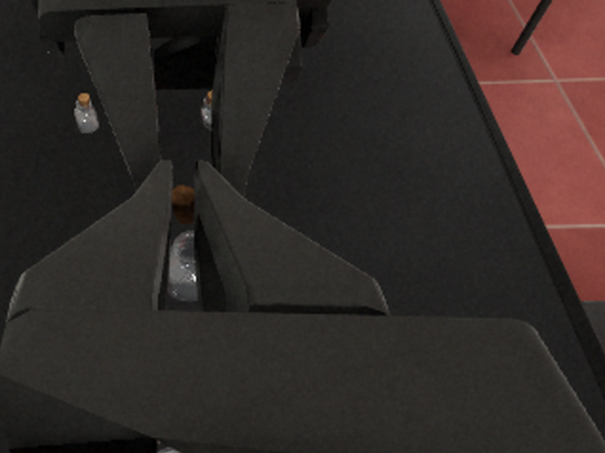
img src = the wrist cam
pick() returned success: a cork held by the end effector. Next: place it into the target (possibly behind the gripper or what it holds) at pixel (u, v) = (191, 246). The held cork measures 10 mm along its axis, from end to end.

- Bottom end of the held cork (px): (186, 218)
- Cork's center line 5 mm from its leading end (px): (184, 206)
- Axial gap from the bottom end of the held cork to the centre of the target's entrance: 5.9 mm
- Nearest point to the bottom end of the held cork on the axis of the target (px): (191, 234)
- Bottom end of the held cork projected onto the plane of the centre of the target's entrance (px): (186, 229)
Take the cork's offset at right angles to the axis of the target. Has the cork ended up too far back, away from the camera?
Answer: Yes
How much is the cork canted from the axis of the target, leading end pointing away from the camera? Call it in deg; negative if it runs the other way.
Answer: -6
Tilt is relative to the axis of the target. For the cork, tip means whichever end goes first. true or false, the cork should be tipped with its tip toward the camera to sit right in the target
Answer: false
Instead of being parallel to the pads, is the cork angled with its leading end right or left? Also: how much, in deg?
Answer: Right, 10°
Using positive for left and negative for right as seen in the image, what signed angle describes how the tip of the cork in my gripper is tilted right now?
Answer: -8°
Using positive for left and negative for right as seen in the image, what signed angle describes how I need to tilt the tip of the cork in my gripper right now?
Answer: 8°
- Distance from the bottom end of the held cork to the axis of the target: 5.4 mm
